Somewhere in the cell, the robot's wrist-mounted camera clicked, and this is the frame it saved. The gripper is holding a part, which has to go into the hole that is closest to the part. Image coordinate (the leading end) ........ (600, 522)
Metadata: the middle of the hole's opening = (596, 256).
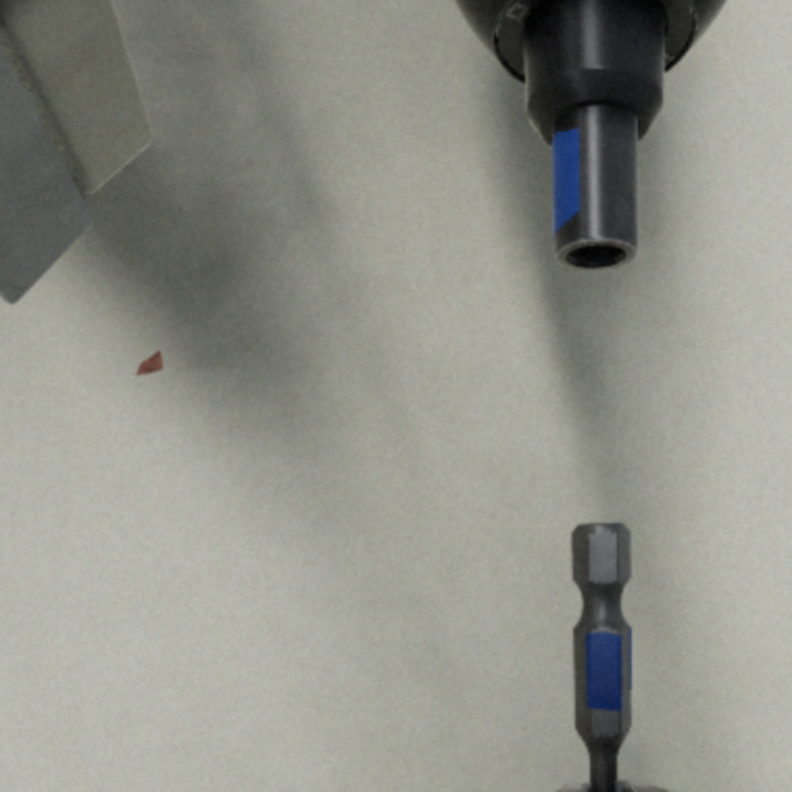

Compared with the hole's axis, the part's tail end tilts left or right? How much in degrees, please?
0 deg

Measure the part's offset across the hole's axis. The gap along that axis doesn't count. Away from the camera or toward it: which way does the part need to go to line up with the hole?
away

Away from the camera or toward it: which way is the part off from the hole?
toward

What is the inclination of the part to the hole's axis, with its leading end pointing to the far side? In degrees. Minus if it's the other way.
-4

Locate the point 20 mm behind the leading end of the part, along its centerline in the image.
(602, 685)

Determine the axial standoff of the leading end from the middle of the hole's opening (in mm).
32.5

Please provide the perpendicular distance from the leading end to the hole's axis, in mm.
6.1
